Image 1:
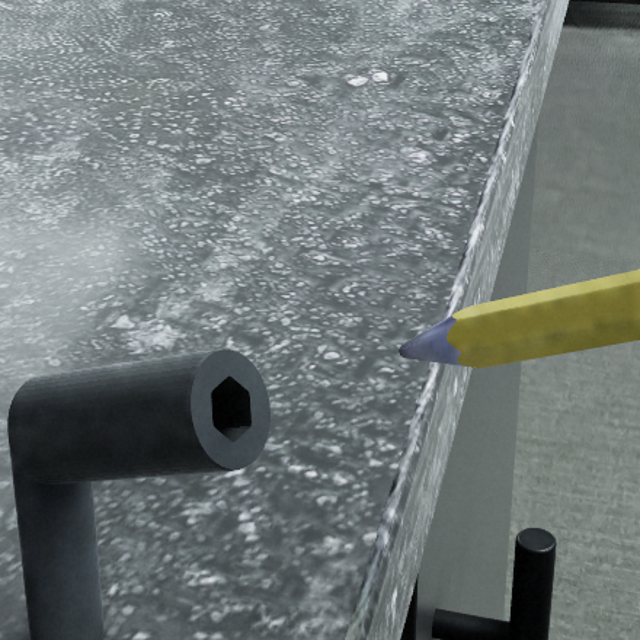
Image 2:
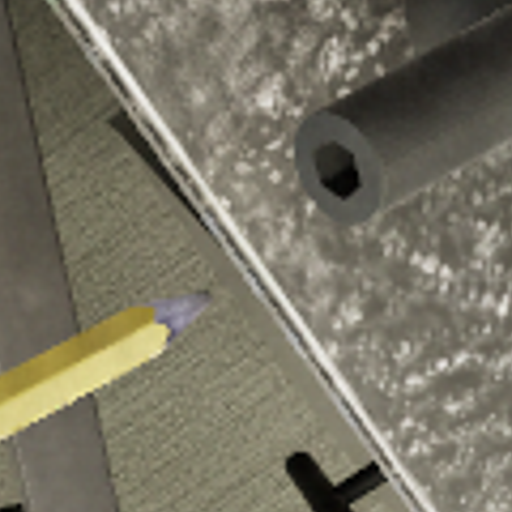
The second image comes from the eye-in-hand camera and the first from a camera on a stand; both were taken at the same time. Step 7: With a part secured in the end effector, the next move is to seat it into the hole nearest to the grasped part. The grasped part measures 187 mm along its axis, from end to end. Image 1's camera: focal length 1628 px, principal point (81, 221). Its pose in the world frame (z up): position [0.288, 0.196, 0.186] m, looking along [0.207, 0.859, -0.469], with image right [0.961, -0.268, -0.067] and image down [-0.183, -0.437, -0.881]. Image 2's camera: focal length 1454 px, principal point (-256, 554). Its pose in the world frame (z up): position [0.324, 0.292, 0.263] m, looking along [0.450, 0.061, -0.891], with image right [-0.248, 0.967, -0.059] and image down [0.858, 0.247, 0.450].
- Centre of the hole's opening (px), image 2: (336, 169)
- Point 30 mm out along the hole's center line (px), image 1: (416, 388)
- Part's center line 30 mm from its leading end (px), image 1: (607, 311)
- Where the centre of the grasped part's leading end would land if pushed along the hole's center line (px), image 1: (248, 371)
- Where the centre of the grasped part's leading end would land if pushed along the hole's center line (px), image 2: (359, 211)
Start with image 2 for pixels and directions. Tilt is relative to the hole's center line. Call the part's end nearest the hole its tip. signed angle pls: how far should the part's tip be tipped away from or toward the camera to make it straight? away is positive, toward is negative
-6°
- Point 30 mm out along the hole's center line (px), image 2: (157, 268)
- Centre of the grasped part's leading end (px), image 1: (402, 351)
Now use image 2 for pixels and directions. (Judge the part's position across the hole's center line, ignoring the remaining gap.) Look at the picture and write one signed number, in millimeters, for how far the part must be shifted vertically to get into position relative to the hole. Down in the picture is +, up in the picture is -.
-6 mm
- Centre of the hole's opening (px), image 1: (231, 409)
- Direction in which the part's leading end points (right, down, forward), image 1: [-0.62, 0.21, 0.76]
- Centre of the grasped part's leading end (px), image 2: (208, 296)
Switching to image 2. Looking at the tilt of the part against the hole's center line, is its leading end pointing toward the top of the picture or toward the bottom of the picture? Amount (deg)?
Down, 1°
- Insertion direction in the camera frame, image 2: [0.86, -0.48, 0.18]
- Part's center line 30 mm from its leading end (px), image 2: (28, 392)
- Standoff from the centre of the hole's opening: 26 mm
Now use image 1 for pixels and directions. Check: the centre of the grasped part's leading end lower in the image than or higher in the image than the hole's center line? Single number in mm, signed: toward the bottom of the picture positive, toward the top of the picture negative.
-5
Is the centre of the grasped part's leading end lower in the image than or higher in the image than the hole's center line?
Higher
